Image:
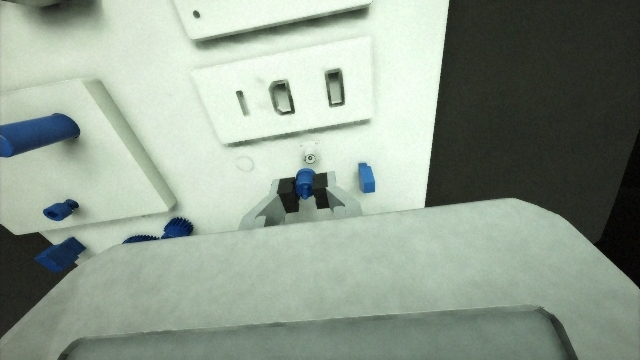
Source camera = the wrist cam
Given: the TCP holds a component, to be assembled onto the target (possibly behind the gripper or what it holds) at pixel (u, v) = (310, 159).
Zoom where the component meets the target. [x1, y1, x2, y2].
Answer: [260, 130, 360, 230]
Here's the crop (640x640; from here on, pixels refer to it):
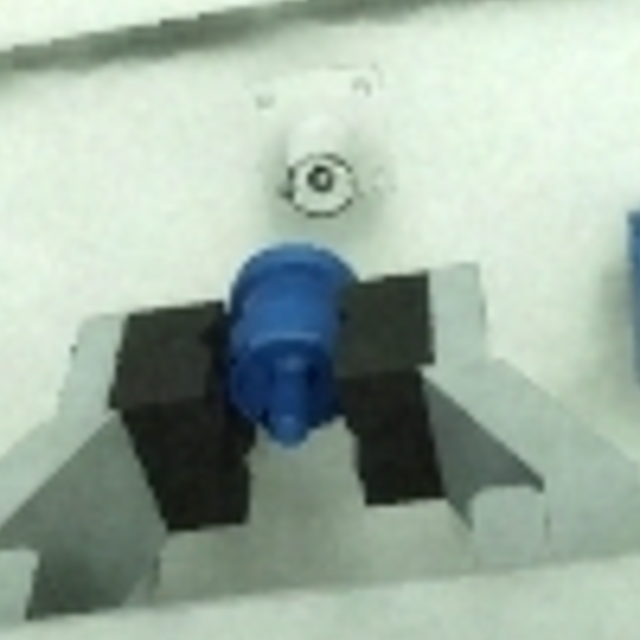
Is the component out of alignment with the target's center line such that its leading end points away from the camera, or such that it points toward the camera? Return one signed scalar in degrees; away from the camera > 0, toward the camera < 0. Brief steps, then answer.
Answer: If it were straight, the component would be seen about 29° from end-on
It's seen about 37° from end-on
Its rear end leans 37 - 29 = 8° away from the camera, so its leading end points toward the camera
Answer: -8
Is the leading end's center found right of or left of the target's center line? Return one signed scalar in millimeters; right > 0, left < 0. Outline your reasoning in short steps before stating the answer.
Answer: Leading end at (297, 295), target at (321, 187)
Gap along the axis ≈ 15.8 mm
Pushed straight on, it lands at (300, 232)
Its miss has a component of 19.0 px left
Scale that way ≈ 8.34 px/mm
Offset = 19.0 / 8.34 = 2.3 mm
Answer: -2.3
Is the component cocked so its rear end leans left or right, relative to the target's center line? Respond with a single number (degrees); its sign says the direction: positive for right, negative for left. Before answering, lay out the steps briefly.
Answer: Leading end at (297, 295)
20 mm back along its center line: (289, 418)
If it were straight, that would be at (292, 394)
The difference has a component of 2.1 px left
At about 10.24 px/mm, that's 2.1 / 10.24 = 0.2 mm
Its rear end leans asin(0.2 / 20) = 1° that way, so its leading end points right
Answer: -1
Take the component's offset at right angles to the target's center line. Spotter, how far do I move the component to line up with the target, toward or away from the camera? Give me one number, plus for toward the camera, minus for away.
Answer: +6.1 mm
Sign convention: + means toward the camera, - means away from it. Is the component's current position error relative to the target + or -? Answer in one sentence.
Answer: The error is -.
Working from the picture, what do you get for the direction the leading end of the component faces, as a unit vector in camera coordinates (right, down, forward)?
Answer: [-0.01, -0.62, 0.78]
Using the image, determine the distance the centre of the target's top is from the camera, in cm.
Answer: 15.4 cm
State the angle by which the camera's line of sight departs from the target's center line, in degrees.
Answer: 24°
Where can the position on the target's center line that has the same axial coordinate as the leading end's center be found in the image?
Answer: (320, 246)
